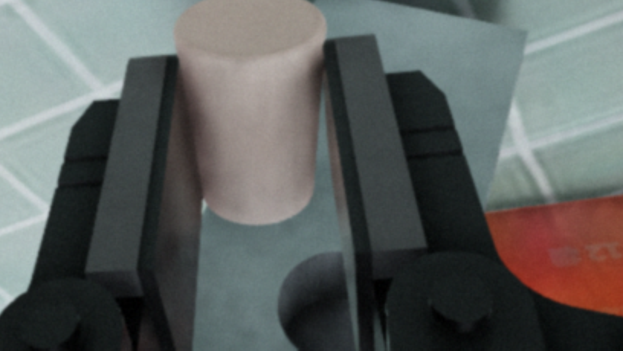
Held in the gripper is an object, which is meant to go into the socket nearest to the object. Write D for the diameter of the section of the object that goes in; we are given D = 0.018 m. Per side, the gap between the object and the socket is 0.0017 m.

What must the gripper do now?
Swing the object's back end 14 degrees closer to the camera, pivoting on its leading end. Shift the object 12.7 mm right. Then slide it straight in.
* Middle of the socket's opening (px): (341, 306)
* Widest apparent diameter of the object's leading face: 113 px
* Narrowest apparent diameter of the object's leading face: 71 px
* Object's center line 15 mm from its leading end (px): (253, 101)
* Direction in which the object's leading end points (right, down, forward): [0.06, 0.86, 0.51]
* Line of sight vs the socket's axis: 29 degrees
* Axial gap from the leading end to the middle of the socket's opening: 31.5 mm
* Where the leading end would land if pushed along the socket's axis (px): (265, 301)
